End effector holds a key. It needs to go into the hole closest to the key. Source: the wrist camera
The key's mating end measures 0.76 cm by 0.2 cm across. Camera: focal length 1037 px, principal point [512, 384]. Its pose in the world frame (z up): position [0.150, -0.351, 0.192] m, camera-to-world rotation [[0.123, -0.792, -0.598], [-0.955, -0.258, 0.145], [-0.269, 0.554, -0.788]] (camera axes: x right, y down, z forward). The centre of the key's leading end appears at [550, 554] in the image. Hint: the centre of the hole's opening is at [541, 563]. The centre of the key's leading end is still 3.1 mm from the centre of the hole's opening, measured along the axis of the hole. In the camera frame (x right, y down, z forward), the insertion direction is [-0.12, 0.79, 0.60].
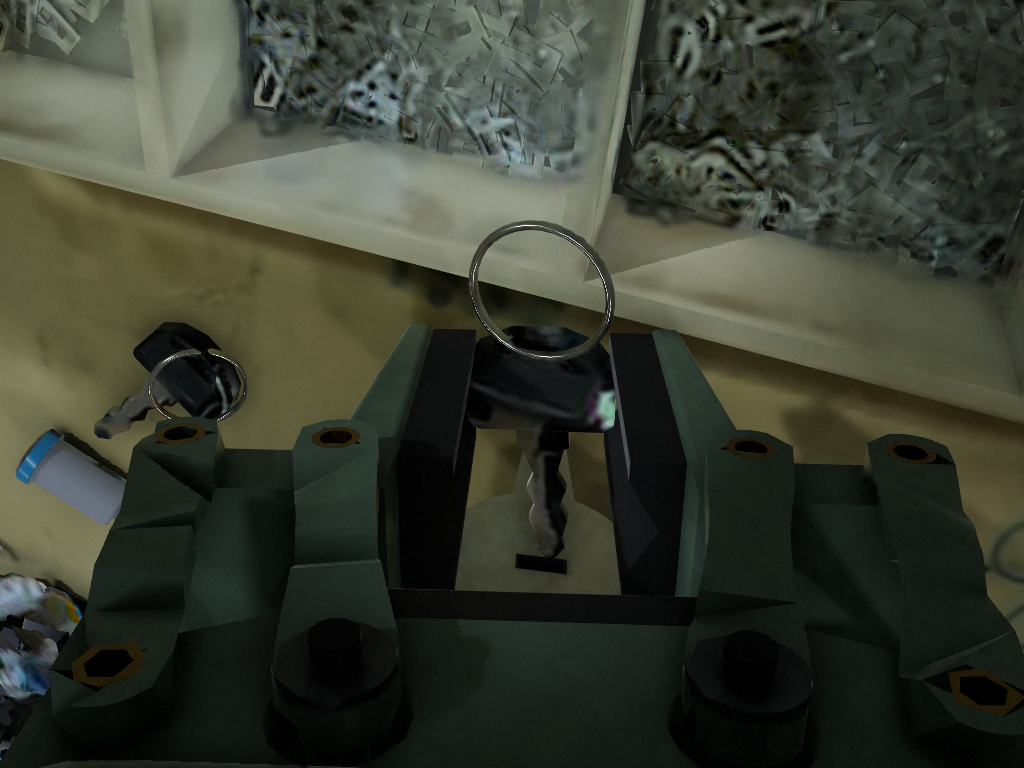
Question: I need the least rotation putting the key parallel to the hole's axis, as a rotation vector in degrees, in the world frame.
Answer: [0, 4, -10]
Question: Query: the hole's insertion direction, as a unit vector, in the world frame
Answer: [-1.00, 0.00, 0.00]
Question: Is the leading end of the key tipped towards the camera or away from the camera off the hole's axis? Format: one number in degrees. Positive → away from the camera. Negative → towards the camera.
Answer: 3
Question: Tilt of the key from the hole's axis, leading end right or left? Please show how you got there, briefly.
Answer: Leading end at [550, 554]
50 mm back along its center line: [538, 356]
If it were straight, that would be at [592, 354]
The difference has a component of 52.8 px left
At about 5.78 px/mm, that's 52.8 / 5.78 = 9.1 mm
Its tail end leans asin(9.1 / 50) = 10° that way, so its leading end points right
=> right
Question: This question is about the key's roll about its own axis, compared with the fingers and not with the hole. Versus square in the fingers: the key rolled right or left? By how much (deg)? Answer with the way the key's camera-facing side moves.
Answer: left, 6°
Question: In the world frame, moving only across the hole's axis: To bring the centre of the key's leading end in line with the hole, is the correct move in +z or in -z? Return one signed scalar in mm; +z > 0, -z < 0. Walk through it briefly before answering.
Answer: Move right ≈ -1.5 mm, along [0.00, -1.00, -0.10]
Move away from the camera ≈ -0.3 mm, along [0.00, 0.10, -1.00]
z: -1.5 × -0.1 + -0.3 × -1.0 = 0.4 mm
=> 0.4
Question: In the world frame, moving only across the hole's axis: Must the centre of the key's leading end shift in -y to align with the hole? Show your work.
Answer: Move right ≈ -1.5 mm, along [0.00, -1.00, -0.10]
Move away from the camera ≈ -0.3 mm, along [0.00, 0.10, -1.00]
y: -1.5 × -1.0 + -0.3 × 0.1 = 1.5 mm
=> no
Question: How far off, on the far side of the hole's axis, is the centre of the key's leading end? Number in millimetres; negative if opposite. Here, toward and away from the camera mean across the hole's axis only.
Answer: 0.3
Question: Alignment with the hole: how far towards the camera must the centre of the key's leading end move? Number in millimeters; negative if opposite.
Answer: 0.3
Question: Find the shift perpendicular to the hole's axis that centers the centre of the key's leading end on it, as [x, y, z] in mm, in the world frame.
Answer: [0.0, 1.5, 0.4]
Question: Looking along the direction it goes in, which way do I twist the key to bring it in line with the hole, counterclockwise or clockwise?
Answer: Twist it 5° counterclockwise.
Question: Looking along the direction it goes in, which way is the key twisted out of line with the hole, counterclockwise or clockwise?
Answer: It's twisted 5° clockwise out of line.
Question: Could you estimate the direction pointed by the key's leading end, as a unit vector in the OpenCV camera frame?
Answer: [0.07, 0.78, 0.62]
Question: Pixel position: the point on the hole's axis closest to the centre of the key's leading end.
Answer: [543, 553]
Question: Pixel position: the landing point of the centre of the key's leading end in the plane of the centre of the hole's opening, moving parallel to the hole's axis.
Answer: [548, 564]
